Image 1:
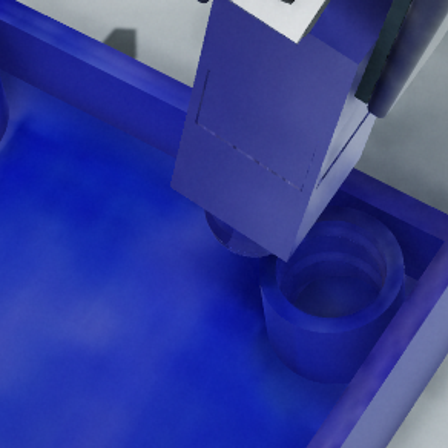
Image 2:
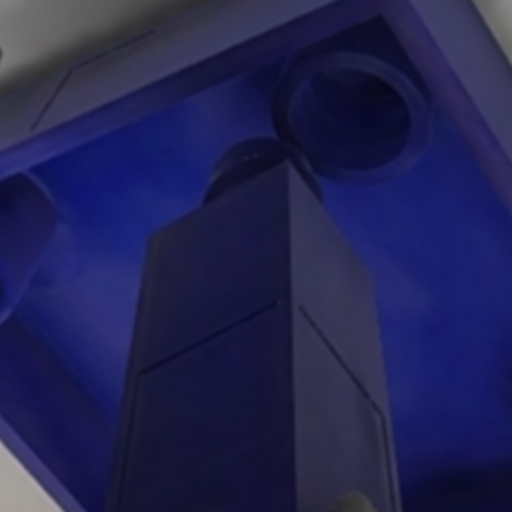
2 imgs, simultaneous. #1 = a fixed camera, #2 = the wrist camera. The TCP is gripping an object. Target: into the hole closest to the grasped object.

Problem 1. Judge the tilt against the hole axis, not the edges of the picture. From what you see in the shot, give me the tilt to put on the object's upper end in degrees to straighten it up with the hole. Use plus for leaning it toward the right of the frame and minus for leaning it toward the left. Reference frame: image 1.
-10°
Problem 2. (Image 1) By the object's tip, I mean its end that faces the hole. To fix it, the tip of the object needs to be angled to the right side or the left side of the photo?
It needs to be angled to the right side.
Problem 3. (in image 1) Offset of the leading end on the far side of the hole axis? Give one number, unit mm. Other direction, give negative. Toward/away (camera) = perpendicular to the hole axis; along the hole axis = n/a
+11.8
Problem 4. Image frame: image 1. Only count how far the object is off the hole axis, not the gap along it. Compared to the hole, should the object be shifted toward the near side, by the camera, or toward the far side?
Toward the near side, 11.8 mm.
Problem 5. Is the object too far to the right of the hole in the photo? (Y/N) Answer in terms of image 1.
N
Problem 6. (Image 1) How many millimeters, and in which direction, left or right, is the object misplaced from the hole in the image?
16.1 mm, left
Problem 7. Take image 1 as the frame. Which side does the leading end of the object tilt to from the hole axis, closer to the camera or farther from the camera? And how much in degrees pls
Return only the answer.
farther, 10°
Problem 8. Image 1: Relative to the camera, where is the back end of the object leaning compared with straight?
Toward the camera
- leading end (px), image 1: (252, 215)
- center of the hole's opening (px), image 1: (331, 268)
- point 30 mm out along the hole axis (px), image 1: (324, 200)
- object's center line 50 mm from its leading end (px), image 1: (280, 126)
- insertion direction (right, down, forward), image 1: [0.04, 0.48, 0.88]
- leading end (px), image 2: (262, 178)
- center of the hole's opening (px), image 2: (349, 120)
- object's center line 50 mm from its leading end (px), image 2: (260, 347)
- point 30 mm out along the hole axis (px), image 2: (322, 218)
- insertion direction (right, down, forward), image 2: [0.19, -0.46, 0.87]
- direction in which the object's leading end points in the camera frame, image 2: [-0.03, -0.38, 0.93]
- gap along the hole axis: 7.8 mm
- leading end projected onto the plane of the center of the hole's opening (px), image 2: (270, 155)
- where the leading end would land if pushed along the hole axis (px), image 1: (254, 232)
